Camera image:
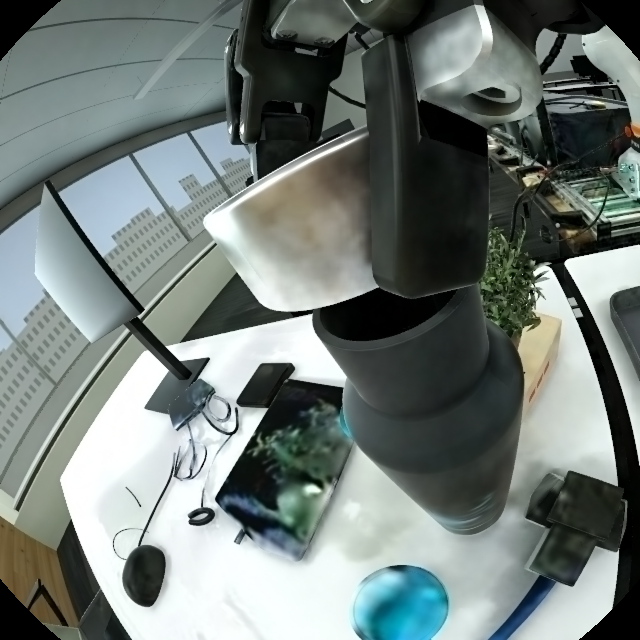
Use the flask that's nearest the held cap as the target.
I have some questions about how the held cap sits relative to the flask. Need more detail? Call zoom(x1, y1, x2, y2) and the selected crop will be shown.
zoom(250, 120, 570, 440)
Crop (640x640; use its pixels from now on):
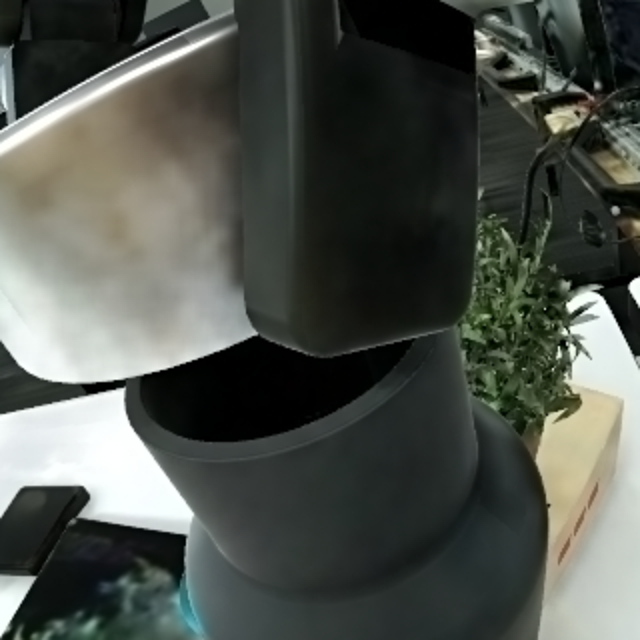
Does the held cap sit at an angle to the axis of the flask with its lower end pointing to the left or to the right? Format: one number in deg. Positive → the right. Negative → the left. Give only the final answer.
-1
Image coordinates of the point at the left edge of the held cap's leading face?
(18, 330)
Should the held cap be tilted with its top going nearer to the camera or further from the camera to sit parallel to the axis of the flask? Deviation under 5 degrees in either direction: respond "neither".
neither
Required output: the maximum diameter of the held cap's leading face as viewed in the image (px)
455
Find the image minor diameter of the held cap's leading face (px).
171
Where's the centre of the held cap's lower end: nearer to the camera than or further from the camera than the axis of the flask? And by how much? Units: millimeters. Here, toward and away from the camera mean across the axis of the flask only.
0.8 mm nearer
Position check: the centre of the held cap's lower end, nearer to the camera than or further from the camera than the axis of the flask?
Nearer
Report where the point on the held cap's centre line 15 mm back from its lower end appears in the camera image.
(152, 125)
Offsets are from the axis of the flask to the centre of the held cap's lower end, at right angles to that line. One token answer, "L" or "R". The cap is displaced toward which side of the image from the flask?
L
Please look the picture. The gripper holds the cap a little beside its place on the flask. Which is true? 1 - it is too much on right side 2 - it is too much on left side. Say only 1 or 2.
2
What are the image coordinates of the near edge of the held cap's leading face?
(256, 339)
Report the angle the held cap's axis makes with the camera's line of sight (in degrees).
71
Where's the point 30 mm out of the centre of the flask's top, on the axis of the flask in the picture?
(174, 129)
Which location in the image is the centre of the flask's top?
(274, 326)
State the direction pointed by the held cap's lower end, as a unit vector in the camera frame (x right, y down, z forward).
[0.47, 0.72, 0.51]
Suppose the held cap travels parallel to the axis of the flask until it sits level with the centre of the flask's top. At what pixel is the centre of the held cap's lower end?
(261, 336)
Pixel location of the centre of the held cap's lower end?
(208, 232)
